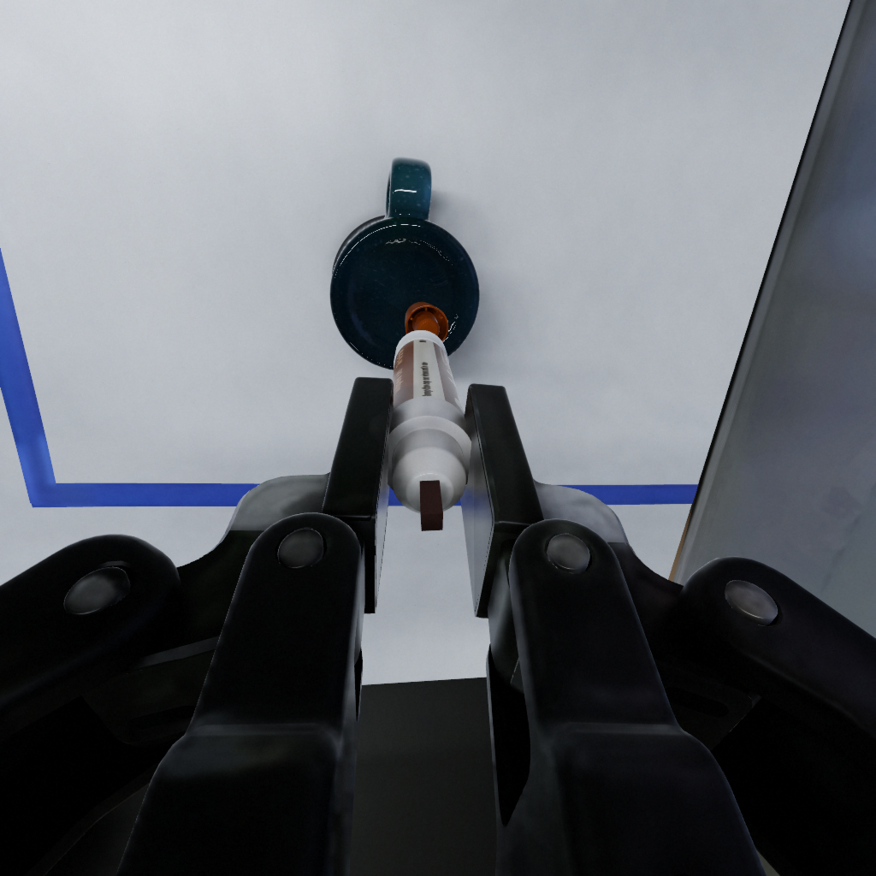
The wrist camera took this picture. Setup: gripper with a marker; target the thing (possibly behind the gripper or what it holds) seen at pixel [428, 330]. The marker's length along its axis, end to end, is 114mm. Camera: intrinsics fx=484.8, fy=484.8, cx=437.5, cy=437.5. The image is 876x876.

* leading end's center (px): (420, 355)
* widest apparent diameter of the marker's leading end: 51 px
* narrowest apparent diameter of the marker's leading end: 50 px
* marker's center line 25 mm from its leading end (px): (421, 372)
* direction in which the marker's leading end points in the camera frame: [-0.05, -0.36, 0.93]
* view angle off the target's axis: 12.7 degrees
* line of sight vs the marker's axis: 11.5 degrees
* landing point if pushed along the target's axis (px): (413, 340)
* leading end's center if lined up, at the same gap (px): (438, 344)
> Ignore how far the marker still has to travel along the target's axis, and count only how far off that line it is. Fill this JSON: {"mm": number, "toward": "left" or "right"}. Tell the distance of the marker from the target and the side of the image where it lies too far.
{"mm": 6, "toward": "left"}
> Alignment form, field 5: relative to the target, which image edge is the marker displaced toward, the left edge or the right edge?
Left edge
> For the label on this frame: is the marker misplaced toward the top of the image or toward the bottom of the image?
Bottom
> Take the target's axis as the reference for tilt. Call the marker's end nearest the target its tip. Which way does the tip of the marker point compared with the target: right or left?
Right
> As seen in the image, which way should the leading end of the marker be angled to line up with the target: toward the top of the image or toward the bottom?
top
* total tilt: 5.8 degrees
